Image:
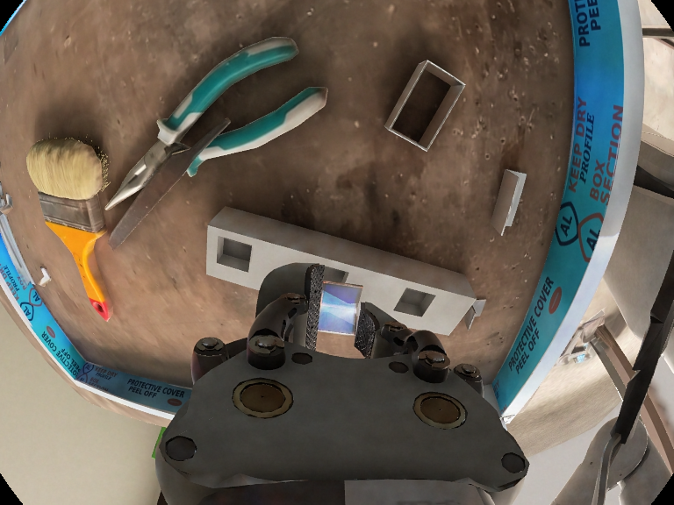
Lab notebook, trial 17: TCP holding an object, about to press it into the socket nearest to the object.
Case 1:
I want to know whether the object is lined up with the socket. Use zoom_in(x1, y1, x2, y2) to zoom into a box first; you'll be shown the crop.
zoom_in(280, 220, 430, 370)
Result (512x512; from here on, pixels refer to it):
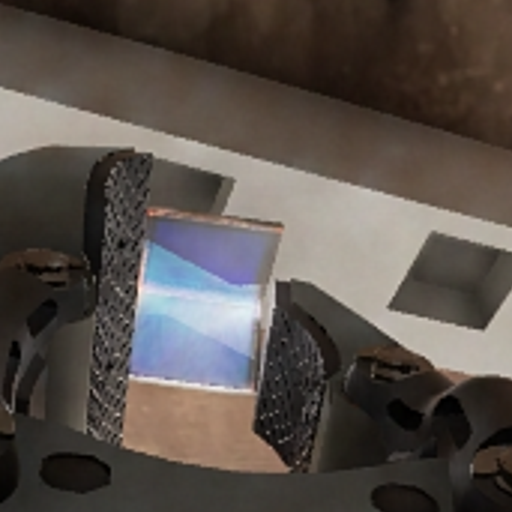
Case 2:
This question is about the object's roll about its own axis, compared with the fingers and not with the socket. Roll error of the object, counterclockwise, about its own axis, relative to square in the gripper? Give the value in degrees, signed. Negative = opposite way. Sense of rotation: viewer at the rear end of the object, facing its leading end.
-1.7
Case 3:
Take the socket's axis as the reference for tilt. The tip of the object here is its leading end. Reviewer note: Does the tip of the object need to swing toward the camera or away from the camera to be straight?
The tip needs to swing 3.9° away from the camera.
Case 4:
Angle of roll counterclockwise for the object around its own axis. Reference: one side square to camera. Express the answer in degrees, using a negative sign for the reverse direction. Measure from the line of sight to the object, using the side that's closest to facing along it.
-5.6
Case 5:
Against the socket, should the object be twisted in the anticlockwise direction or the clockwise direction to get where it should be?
clockwise
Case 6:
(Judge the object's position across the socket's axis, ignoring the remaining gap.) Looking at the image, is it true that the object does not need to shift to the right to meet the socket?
Yes
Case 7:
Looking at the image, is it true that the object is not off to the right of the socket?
No
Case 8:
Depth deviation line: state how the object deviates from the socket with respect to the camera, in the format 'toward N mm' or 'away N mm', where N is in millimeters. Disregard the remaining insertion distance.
toward 13 mm
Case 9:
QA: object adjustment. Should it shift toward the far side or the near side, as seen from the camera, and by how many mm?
Far side, 13 mm
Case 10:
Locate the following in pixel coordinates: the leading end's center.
(206,258)
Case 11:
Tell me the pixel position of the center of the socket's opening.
(159,207)
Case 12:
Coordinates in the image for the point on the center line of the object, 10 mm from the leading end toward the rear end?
(203,304)
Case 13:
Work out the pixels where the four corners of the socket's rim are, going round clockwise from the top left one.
(113,145), (236,179), (202,264), (86,233)
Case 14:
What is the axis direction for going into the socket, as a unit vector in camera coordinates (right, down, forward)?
[0.05, -0.53, 0.85]
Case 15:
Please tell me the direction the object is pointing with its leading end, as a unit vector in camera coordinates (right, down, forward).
[0.06, -0.58, 0.81]
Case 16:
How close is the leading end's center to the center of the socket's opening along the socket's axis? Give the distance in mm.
28 mm
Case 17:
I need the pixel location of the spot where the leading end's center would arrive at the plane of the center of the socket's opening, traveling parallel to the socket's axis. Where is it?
(212,158)
